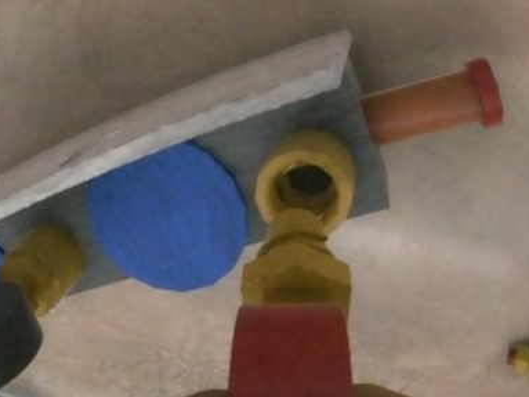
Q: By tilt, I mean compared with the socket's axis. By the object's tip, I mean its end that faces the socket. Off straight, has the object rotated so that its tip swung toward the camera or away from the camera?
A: Toward the camera
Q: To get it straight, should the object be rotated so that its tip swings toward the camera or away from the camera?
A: Away from the camera
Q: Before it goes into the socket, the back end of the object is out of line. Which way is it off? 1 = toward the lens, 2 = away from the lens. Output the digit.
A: 2
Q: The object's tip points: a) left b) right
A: a
